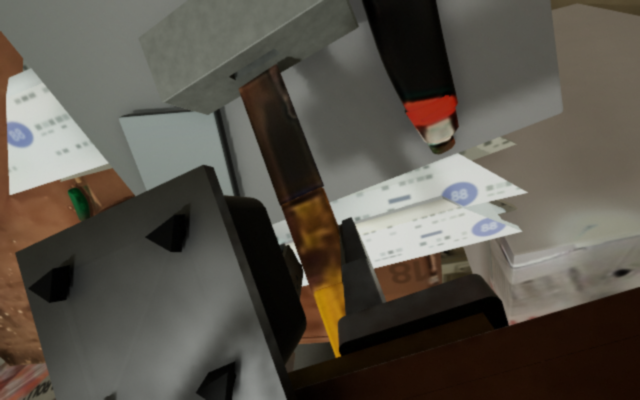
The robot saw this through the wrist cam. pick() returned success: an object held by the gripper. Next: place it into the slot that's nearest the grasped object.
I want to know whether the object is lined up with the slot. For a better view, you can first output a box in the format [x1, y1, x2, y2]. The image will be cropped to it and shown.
[160, 30, 370, 240]
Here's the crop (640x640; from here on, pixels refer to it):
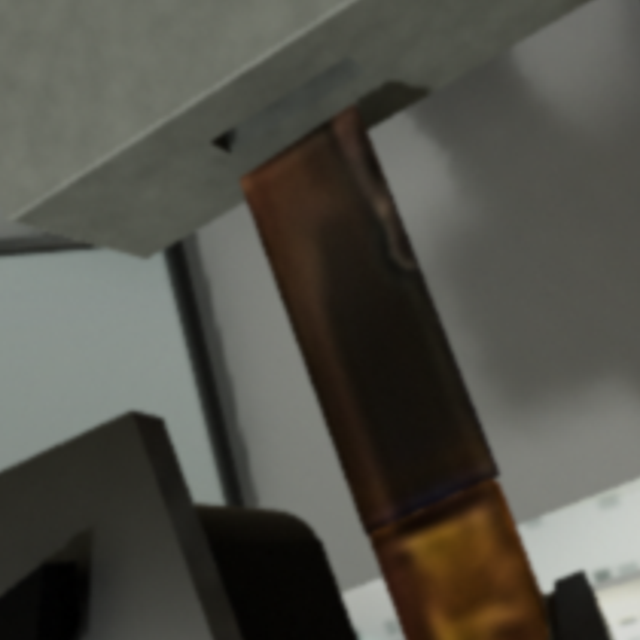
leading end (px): (296, 143)
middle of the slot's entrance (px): (287, 107)
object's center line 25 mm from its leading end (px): (348, 281)
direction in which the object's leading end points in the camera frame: [-0.35, -0.92, 0.16]
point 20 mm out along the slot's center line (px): (330, 221)
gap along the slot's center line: 7.3 mm
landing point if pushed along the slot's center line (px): (280, 101)
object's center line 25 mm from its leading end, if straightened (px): (352, 289)

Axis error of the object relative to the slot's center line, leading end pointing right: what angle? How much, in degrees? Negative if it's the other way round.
0

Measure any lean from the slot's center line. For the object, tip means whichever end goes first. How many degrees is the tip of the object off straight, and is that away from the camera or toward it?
7°, away from the camera

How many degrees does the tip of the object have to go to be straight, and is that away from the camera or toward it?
7°, toward the camera

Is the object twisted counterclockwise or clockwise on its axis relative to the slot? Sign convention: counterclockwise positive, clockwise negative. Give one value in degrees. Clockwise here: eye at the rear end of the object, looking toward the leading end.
1

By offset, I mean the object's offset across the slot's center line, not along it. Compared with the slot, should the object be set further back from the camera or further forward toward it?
Further back

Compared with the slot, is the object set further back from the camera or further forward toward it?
Further forward
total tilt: 7°
